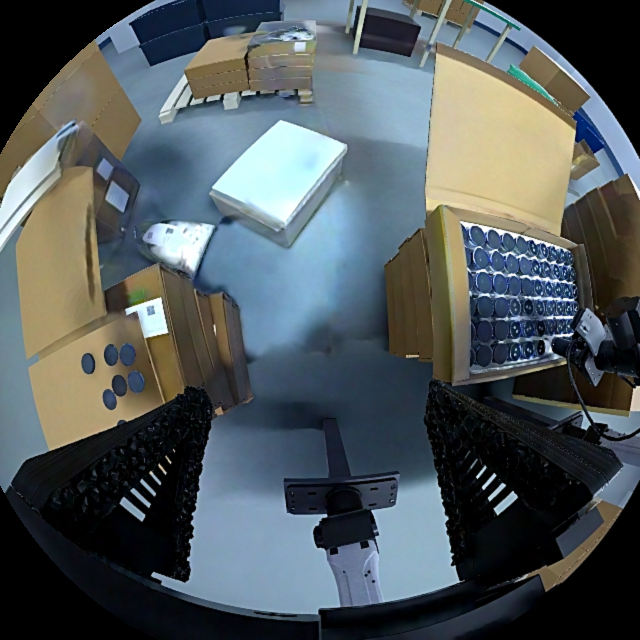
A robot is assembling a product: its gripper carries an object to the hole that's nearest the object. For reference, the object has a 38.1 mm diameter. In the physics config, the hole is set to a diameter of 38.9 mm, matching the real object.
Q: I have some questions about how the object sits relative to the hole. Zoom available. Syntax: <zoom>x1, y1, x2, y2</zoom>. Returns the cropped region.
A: <zoom>490, 280, 590, 380</zoom>
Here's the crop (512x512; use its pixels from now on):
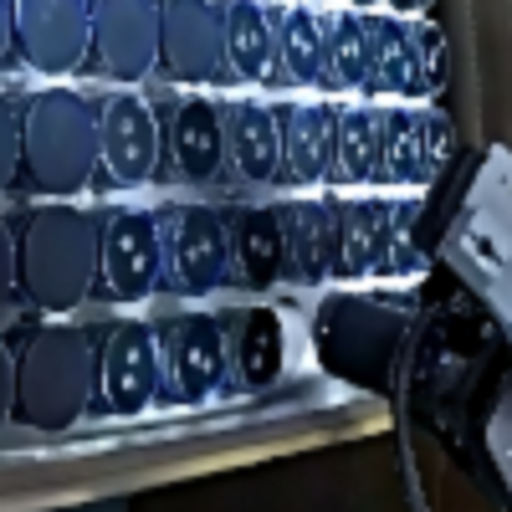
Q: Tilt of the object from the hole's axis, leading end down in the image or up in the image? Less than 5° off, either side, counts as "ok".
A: Up
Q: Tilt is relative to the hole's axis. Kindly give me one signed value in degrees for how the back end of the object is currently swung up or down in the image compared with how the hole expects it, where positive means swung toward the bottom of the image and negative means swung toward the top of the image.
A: +13°
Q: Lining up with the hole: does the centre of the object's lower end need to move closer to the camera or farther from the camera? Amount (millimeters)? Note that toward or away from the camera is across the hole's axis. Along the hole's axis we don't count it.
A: Unclear from this view: somewhere between 25.0 mm closer and 6.0 mm closer. I'd look again from closer, or from another side.
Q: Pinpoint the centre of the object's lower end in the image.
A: (342, 334)
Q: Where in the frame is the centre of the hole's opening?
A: (284, 340)
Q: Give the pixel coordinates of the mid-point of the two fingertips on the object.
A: (414, 367)
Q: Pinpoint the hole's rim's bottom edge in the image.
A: (280, 384)
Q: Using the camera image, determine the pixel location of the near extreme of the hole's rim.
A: (261, 338)
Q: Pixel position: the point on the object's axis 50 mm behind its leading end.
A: (424, 366)
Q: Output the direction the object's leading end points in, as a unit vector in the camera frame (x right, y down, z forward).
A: [-0.05, -0.19, 0.98]
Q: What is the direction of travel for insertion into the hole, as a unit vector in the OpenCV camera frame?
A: [-0.03, 0.03, 1.00]
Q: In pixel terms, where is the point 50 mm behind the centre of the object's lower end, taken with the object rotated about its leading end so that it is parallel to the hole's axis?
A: (426, 339)
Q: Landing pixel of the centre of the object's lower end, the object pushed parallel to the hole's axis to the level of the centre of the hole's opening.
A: (299, 331)
